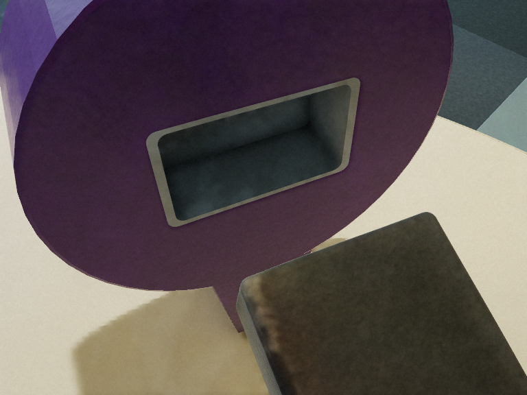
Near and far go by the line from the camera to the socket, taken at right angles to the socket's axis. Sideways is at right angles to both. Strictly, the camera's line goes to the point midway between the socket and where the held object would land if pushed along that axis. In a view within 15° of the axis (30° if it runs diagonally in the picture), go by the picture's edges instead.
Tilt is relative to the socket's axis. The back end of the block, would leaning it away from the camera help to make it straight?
No
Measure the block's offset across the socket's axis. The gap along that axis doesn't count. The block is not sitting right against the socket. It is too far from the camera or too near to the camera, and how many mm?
Too far from the camera, by 2.8 mm.
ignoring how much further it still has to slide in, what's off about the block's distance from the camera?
it's too far
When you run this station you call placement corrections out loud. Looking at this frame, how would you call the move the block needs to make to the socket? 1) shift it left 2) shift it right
1
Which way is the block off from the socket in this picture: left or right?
right
